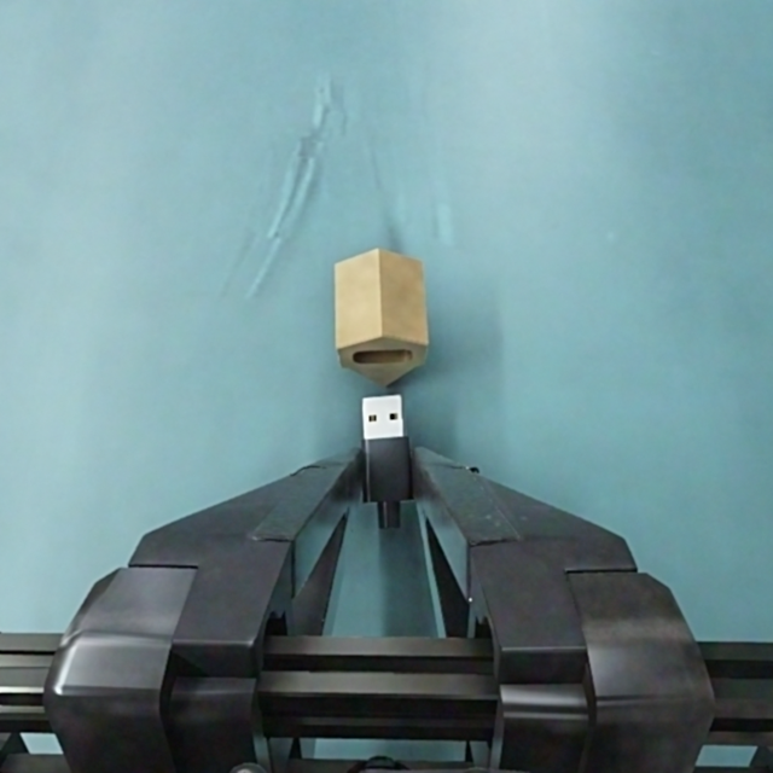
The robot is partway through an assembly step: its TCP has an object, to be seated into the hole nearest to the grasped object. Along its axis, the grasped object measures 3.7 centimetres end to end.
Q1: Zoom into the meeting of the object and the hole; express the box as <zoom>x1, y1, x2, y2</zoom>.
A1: <zoom>270, 310, 520, 560</zoom>
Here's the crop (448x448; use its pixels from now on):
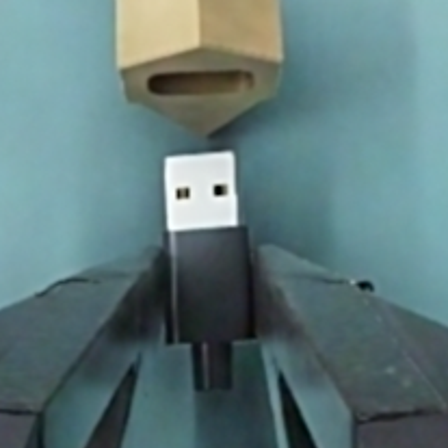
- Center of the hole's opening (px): [200, 83]
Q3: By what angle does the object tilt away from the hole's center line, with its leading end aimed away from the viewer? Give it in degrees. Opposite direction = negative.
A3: -5
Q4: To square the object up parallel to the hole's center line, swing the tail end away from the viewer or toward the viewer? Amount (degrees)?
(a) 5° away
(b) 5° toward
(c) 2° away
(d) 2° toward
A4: b
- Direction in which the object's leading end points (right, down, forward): [-0.05, -0.97, 0.24]
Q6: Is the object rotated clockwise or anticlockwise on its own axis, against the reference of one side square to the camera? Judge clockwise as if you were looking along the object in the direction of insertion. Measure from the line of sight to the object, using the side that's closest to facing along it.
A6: Anticlockwise
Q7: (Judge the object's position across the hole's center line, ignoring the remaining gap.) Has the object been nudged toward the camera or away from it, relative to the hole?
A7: Away from it
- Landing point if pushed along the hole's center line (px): [200, 101]
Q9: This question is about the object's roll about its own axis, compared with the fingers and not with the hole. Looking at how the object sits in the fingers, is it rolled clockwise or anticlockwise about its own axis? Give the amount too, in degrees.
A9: 9° anticlockwise
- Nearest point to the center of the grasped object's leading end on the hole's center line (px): [203, 142]
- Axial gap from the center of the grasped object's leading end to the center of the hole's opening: 10 mm
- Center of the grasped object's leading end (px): [202, 158]
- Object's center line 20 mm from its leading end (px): [208, 280]
